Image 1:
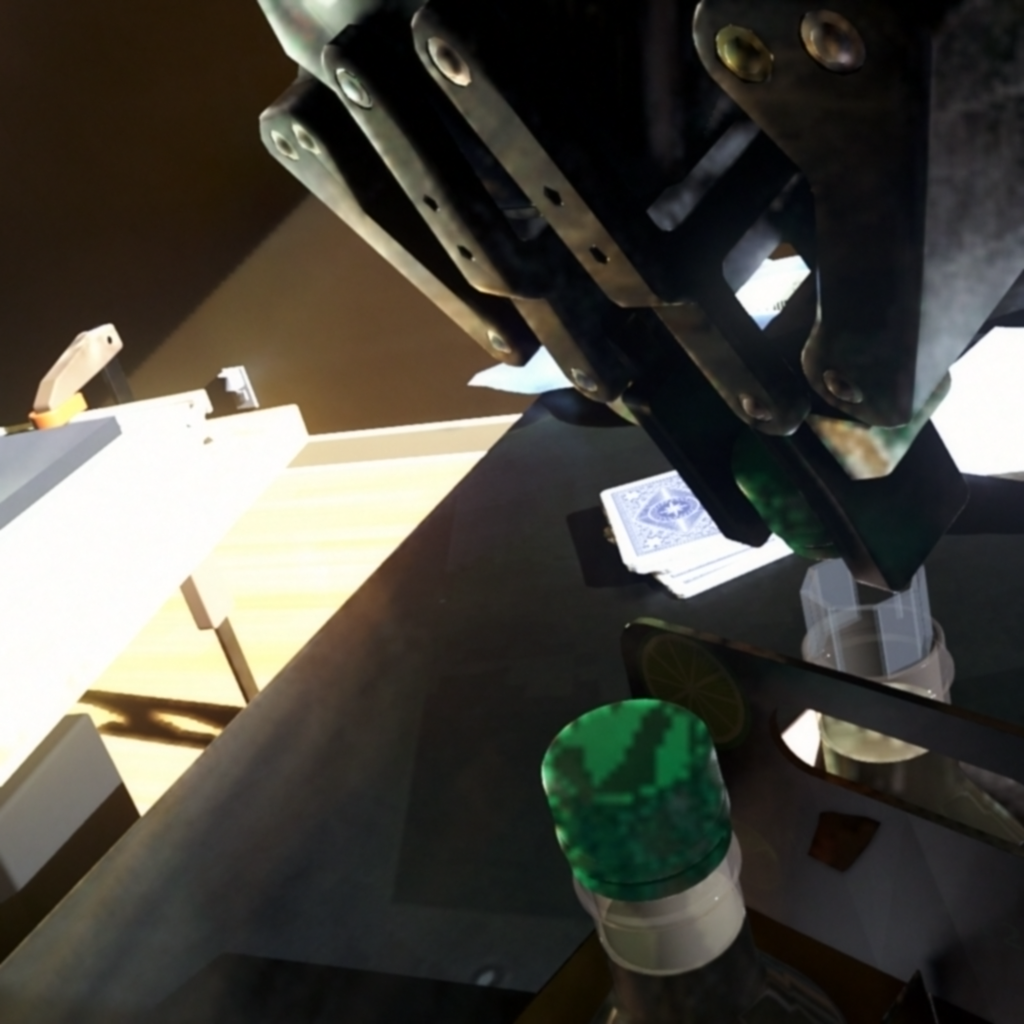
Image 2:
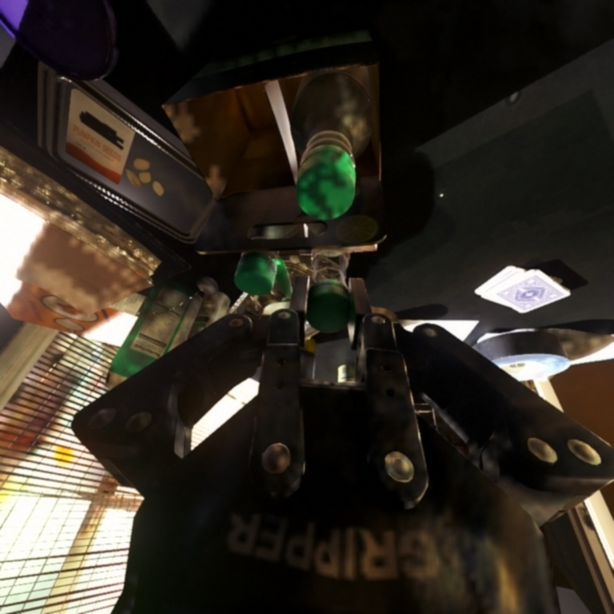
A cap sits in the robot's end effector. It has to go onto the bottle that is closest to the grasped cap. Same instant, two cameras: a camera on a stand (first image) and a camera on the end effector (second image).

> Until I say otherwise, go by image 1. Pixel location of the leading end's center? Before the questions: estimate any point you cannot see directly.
(848, 499)
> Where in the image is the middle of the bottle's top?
(862, 578)
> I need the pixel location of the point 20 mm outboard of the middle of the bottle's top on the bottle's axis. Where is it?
(845, 474)
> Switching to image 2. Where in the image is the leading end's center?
(328, 298)
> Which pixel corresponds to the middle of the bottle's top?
(328, 278)
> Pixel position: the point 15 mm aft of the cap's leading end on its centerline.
(328, 312)
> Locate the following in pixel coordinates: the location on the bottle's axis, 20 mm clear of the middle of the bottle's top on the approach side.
(327, 305)
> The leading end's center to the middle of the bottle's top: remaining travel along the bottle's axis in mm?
15.3 mm
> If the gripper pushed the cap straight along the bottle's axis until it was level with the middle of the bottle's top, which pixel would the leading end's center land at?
(329, 278)
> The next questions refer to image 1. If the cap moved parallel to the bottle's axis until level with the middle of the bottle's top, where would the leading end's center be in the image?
(860, 578)
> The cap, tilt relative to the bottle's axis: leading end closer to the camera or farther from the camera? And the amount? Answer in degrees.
Farther, 17.3 degrees
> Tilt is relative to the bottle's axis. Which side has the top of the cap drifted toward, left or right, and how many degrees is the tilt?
Left, 18.8°
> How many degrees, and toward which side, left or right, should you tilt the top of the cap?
18.8 degrees, right
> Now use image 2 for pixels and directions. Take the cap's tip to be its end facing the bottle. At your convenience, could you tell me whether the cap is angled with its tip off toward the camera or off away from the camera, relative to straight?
Away
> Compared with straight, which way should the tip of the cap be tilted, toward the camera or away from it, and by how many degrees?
Toward the camera, 25.3°
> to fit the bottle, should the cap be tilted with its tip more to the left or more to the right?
right
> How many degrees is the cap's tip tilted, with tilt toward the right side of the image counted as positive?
-2.2°
